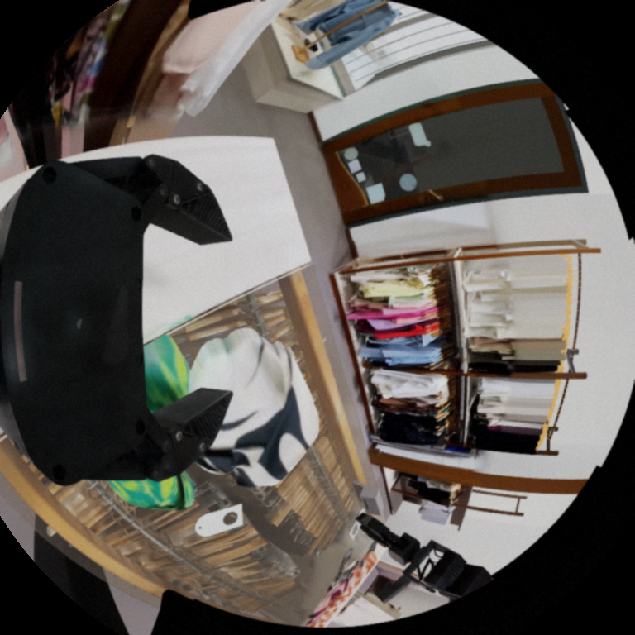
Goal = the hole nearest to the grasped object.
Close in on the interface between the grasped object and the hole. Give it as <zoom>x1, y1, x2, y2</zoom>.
<zoom>300, 460, 400, 560</zoom>
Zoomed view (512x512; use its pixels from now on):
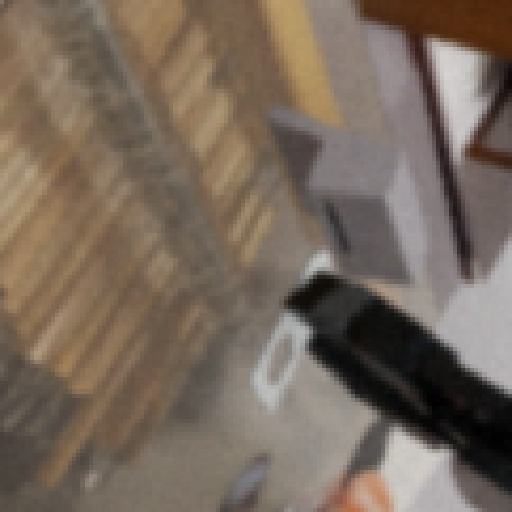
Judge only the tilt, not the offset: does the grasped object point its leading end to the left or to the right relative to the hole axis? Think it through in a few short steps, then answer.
Leading end at (328,255)
50 mm back along its center line: (290,335)
If it were straight, that would be at (295,337)
The difference has a component of 5.0 px to the left
At about 2.01 px/mm, that's 5.0 / 2.01 = 2.5 mm
Its tail end leans asin(2.5 / 50) = 3° that way, so its leading end points to the right
Answer: right
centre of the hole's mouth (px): (337,228)
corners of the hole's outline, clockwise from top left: (326,205), (331,206), (348,249), (343,248)
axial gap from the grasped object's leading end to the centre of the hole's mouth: 12.0 mm
